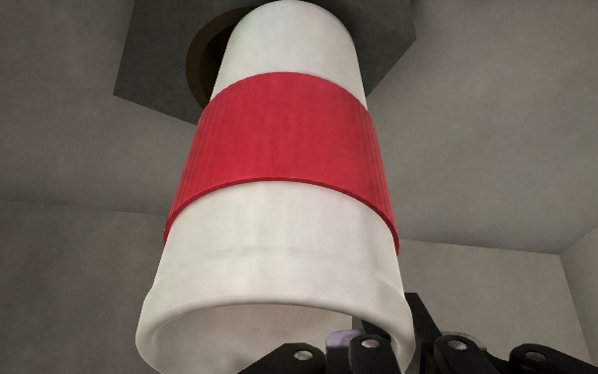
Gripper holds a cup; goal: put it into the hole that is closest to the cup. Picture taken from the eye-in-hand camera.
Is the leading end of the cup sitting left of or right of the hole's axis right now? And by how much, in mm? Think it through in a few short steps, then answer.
Leading end at [291, 63], hole at [267, 82]
Gap along the axis ≈ 3.7 mm
Pushed straight in, it lands at [291, 59]
Its miss has a component of 22.3 px right
Scale that way ≈ 1.86 px/mm
Offset = 22.3 / 1.86 = 12.0 mm
So: 12.0 mm right
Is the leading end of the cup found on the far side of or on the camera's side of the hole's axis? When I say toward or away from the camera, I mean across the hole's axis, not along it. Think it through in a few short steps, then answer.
Leading end at [291, 63], hole at [267, 82]
Gap along the axis ≈ 3.7 mm
Pushed straight in, it lands at [291, 59]
Its miss has a component of 24.7 px towards the camera
Scale that way ≈ 1.53 px/mm
Offset = 24.7 / 1.53 = 16.1 mm
So: Camera's side
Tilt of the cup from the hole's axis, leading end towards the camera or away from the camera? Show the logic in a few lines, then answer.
Leading end at [291, 63]
50 mm back along its center line: [288, 129]
If it were straight, that would be at [288, 135]
The difference has a component of 5.6 px towards the camera
At about 1.54 px/mm, that's 5.6 / 1.54 = 3.6 mm
Its back end leans asin(3.6 / 50) = 4° that way, so its leading end points away from the camera
So: Away
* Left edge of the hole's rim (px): [199, 76]
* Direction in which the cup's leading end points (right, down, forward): [0.02, -0.82, 0.58]
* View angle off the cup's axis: 34°
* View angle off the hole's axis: 41°
